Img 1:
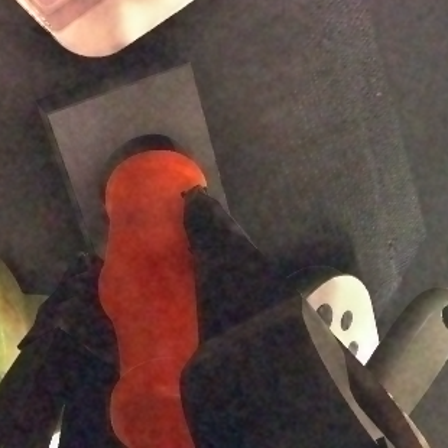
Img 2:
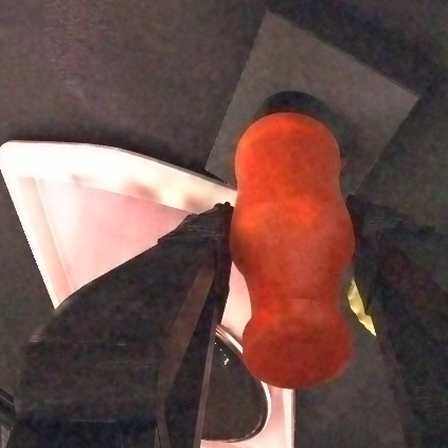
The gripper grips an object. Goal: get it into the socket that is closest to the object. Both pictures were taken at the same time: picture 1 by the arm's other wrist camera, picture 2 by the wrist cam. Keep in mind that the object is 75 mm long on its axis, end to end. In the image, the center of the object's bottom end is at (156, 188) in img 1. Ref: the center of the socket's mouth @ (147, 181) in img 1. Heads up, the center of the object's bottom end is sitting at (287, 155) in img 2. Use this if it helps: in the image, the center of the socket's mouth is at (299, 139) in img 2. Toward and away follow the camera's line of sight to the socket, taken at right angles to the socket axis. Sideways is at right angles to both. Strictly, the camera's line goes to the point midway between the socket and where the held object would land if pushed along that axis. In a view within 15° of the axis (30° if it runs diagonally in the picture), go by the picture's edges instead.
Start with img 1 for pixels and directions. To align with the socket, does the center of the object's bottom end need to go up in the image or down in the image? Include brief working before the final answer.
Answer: Leading end at (156, 188), socket at (147, 181)
Gap along the axis ≈ 9.1 mm
Pushed straight in, it lands at (146, 179)
Its miss has a component of 2.1 px up in the image
Scale that way ≈ 2.99 px/mm
Offset = 2.1 / 2.99 = 0.7 mm
Final answer: down

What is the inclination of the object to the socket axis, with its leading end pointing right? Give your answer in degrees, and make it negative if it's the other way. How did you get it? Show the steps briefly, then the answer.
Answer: Leading end at (156, 188)
50 mm back along its center line: (161, 320)
If it were straight, that would be at (233, 262)
The difference has a component of 64.4 px left
At about 4.22 px/mm, that's 64.4 / 4.22 = 15.3 mm
Its rear end leans asin(15.3 / 50) = 18° that way, so its leading end points right
Final answer: 18

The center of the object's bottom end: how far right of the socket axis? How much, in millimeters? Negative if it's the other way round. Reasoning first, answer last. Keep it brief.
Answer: Leading end at (156, 188), socket at (147, 181)
Gap along the axis ≈ 9.1 mm
Pushed straight in, it lands at (146, 179)
Its miss has a component of 0.2 px left
Scale that way ≈ 3.0 px/mm
Offset = 0.2 / 3.0 = 0.1 mm
Final answer: -0.1

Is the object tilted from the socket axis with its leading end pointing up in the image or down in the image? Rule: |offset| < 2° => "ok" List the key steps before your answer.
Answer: Leading end at (156, 188)
50 mm back along its center line: (161, 320)
If it were straight, that would be at (233, 262)
The difference has a component of 53.7 px down in the image
At about 4.12 px/mm, that's 53.7 / 4.12 = 13.0 mm
Its rear end leans asin(13.0 / 50) = 15° that way, so its leading end points up in the image
Final answer: up
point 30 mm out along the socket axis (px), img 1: (183, 216)
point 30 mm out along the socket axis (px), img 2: (259, 192)
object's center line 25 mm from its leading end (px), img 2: (290, 205)
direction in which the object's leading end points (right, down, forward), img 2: [0.04, -0.61, 0.79]
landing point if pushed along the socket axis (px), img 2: (298, 140)

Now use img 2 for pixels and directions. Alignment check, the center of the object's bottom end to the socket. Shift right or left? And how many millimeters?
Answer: 0.0 mm

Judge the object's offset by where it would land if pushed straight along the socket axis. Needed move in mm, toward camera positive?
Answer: 0.7 mm
